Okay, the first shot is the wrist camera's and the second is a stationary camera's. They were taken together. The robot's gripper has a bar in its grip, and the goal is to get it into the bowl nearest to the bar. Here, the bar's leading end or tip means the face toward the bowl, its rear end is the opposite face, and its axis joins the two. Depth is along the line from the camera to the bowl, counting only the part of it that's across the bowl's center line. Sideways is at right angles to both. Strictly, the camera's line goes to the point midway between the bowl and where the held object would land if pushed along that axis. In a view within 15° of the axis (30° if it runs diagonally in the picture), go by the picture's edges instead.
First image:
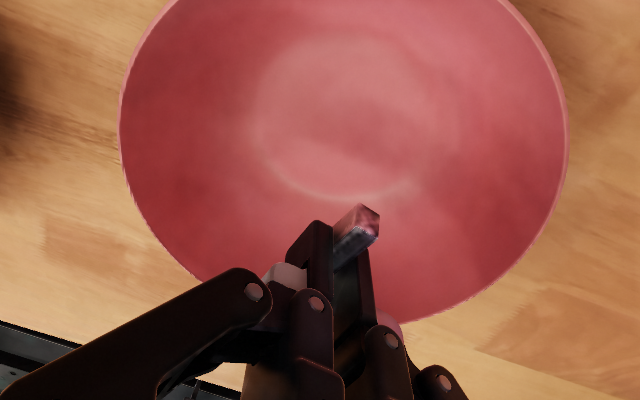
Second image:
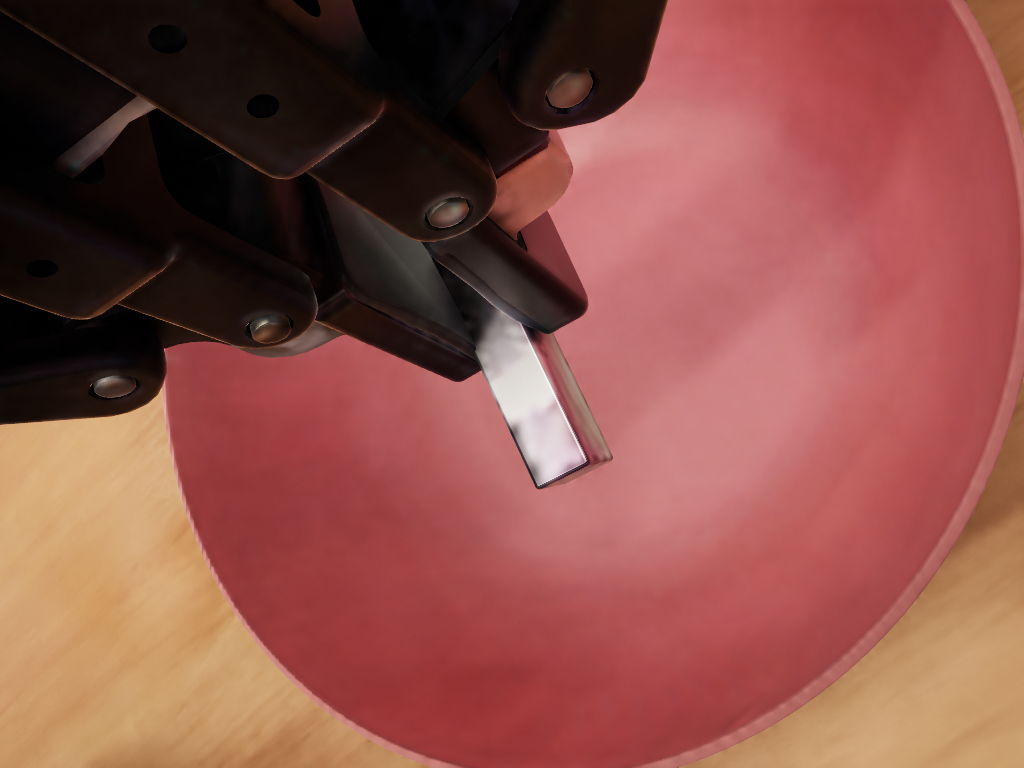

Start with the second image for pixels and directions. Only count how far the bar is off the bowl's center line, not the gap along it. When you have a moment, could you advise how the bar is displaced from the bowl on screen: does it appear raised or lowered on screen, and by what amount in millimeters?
Lowered, 2.5 mm
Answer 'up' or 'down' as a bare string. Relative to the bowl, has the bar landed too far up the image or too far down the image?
down
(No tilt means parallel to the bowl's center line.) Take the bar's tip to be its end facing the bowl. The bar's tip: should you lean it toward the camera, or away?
toward
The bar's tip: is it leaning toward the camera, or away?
away
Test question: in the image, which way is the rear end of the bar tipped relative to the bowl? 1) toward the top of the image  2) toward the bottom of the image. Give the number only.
2
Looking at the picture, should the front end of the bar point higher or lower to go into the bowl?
lower
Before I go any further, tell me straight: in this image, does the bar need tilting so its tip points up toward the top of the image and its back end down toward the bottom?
No
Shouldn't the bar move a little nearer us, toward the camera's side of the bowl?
No
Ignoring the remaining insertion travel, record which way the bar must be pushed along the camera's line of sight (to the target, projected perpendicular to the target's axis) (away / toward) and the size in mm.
Away, 15.1 mm
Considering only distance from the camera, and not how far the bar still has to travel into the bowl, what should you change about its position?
Move it farther from the camera
